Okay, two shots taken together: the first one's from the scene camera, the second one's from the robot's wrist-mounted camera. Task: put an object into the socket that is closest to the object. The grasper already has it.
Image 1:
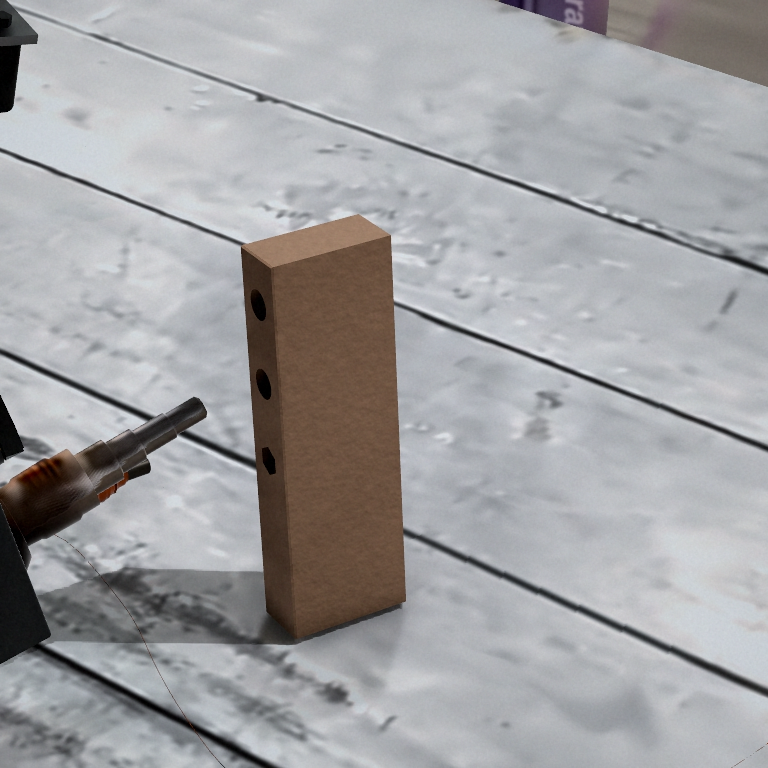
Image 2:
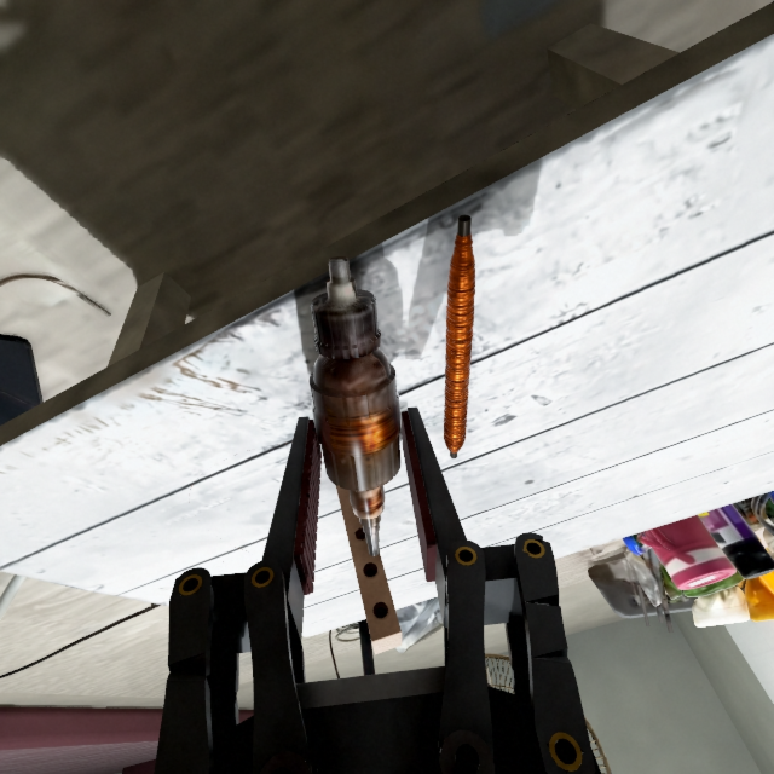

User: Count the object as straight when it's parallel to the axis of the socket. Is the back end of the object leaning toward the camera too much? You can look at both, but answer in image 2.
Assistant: No

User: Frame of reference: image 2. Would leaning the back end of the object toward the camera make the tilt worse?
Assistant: No

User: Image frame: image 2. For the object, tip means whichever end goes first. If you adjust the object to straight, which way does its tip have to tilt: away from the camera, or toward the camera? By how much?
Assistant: Away from the camera, 18 degrees

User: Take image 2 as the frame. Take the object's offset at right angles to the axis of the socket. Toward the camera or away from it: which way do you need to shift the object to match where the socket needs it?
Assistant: Toward

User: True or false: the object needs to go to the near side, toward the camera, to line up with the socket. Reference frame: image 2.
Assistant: True

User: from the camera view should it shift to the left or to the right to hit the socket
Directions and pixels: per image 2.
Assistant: to the left

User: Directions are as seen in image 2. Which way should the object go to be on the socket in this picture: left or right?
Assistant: left
